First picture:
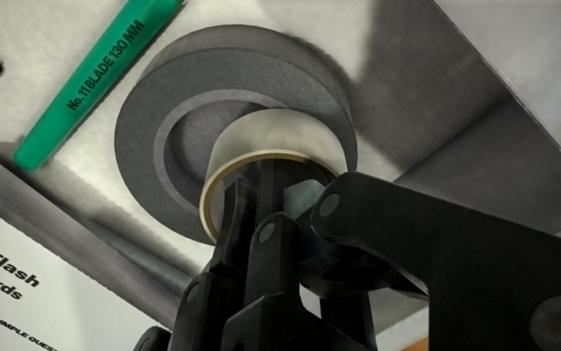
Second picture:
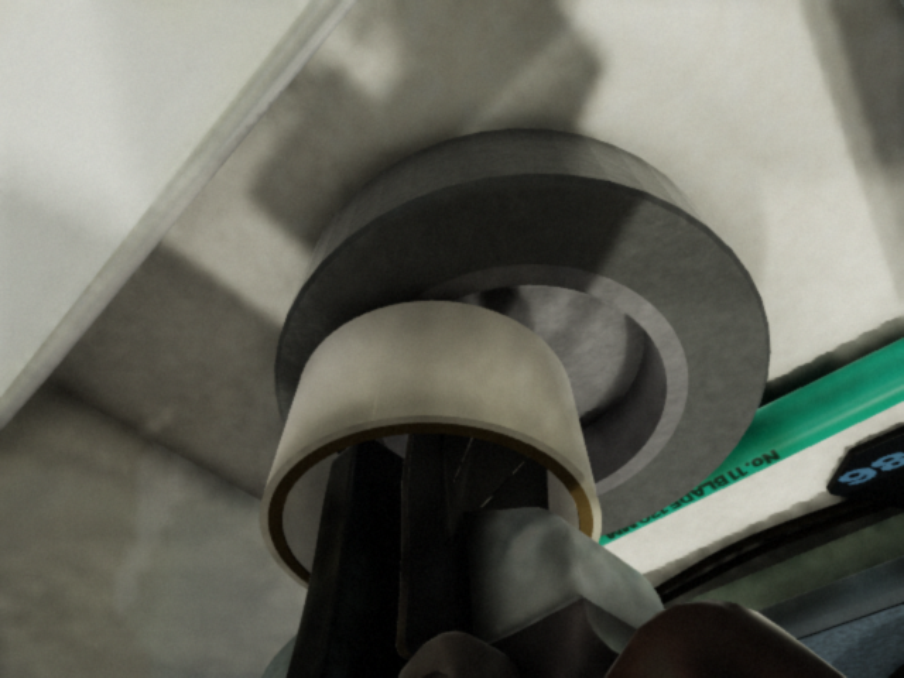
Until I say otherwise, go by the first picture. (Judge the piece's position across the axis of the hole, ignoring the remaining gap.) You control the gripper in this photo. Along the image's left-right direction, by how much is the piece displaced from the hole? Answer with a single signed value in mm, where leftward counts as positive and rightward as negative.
-13.9 mm
